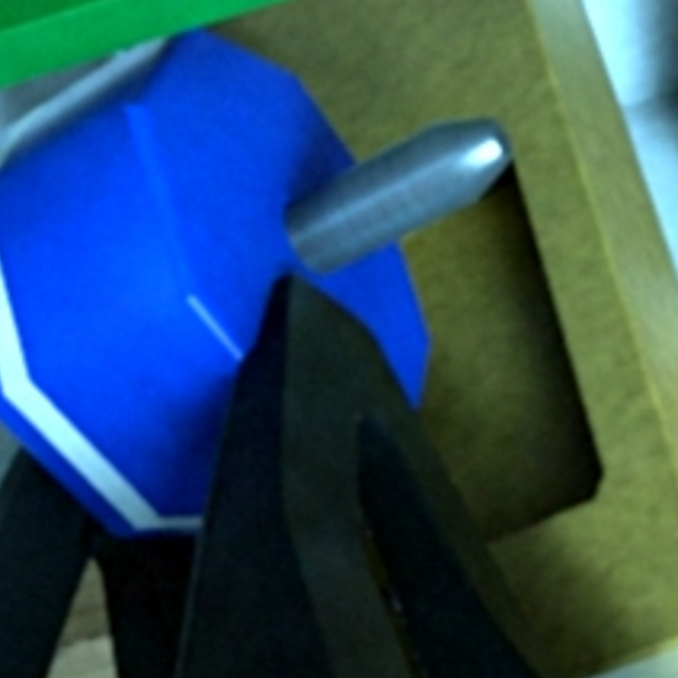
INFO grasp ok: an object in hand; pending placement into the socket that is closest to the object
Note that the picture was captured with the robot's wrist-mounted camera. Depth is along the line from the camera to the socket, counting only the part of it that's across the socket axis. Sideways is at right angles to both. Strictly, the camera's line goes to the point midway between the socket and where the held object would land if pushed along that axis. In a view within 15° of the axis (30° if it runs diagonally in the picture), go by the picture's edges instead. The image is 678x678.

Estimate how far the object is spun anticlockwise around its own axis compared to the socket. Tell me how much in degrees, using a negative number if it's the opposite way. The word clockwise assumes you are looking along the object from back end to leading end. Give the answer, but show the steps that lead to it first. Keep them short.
Across its leading end, its midline runs from [294, 234] to [346, 402]
Matched to the socket, that would run from [291, 236] to [349, 400]
So it's rolled about 2° clockwise
=> -2

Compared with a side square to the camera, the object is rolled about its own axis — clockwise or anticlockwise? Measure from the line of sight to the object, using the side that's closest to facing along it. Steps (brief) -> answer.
Across its leading end, its midline runs from [294, 234] to [346, 402]
Square to the camera, that would run from [339, 227] to [300, 406]
So it's rolled about 34° anticlockwise
=> Anticlockwise

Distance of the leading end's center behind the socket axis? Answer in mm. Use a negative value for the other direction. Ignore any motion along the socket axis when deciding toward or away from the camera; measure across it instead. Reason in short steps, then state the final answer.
Leading end at [319, 317], socket at [428, 348]
Gap along the axis ≈ 3.2 mm
Pushed straight in, it lands at [335, 327]
Its miss has a component of 89.5 px away from the viewer
Scale that way ≈ 6.67 px/mm
Offset = 89.5 / 6.67 = 13.4 mm
=> 13.4

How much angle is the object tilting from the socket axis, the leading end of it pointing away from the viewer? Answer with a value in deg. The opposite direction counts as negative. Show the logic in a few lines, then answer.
Leading end at [319, 317]
30 mm back along its center line: [155, 280]
If it were straight, that would be at [143, 204]
The difference has a component of 41.5 px toward the viewer
At about 6.8 px/mm, that's 41.5 / 6.8 = 6.1 mm
Its back end leans asin(6.1 / 30) = 12° that way, so its leading end points away from the viewer
=> 12

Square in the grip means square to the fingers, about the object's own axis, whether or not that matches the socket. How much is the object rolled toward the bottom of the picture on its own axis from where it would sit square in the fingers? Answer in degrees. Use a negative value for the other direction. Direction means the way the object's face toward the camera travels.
1

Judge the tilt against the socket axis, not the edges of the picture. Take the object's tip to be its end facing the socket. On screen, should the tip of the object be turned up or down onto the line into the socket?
down
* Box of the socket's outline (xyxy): [283, 111, 611, 600]
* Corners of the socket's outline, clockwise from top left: [283, 233], [499, 111], [611, 492], [353, 600]
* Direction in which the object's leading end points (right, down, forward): [0.45, 0.04, 0.89]
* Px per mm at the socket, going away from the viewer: 7.0
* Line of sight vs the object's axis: 33°
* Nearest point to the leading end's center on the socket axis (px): [413, 338]
